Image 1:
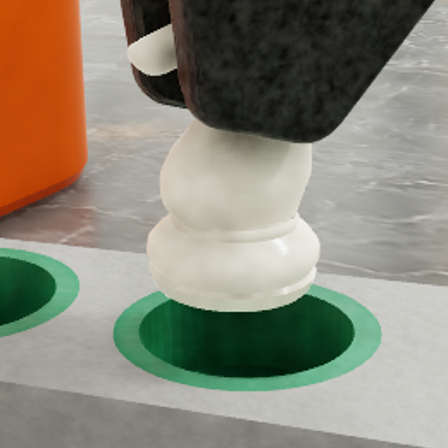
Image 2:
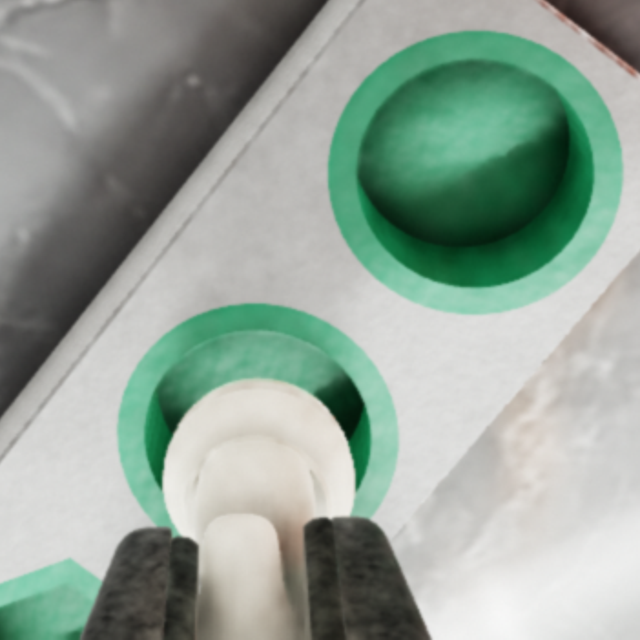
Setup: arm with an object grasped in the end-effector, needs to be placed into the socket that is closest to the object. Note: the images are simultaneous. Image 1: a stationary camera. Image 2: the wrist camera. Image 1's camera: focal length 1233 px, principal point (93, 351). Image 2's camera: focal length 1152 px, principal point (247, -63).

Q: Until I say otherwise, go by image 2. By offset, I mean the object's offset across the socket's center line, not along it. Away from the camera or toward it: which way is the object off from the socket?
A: toward
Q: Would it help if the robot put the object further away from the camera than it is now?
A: Yes
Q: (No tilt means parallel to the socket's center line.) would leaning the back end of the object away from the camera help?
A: no
